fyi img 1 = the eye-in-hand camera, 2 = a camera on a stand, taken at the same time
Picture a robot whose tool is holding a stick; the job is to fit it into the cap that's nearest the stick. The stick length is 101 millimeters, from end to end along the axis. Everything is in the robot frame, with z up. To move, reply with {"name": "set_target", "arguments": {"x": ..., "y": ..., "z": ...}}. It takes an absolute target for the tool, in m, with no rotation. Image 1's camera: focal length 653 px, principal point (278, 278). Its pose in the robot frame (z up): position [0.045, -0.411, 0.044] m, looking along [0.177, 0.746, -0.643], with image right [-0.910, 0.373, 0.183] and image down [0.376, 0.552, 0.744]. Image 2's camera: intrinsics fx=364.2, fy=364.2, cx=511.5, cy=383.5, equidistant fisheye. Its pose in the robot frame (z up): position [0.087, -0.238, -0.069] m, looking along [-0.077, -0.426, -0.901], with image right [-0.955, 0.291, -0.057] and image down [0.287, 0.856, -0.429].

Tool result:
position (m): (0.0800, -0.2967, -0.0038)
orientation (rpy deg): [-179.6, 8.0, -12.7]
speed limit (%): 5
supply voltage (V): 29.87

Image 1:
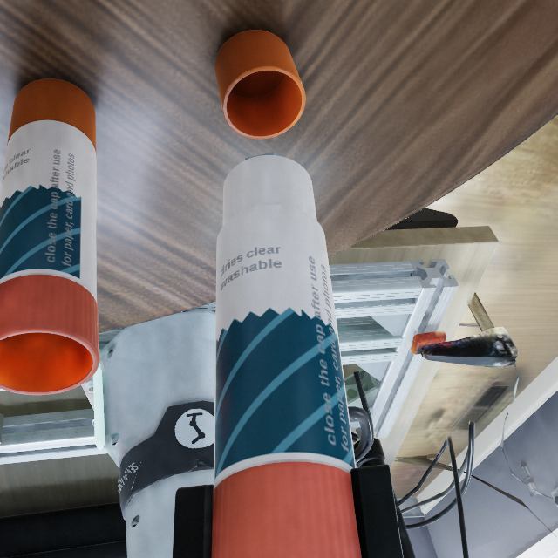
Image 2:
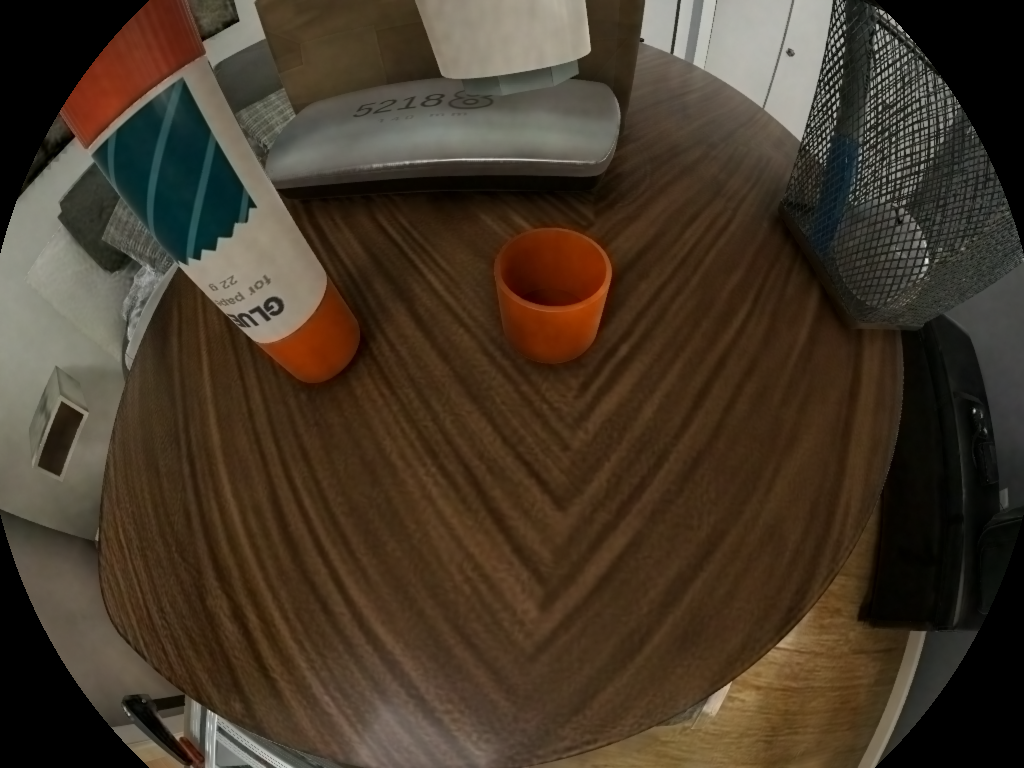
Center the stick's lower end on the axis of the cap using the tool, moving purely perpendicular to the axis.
{"name": "set_target", "arguments": {"x": 0.0761, "y": -0.2900, "z": -0.0038}}
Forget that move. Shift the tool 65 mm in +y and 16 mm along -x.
{"name": "set_target", "arguments": {"x": 0.0640, "y": -0.2317, "z": -0.0038}}
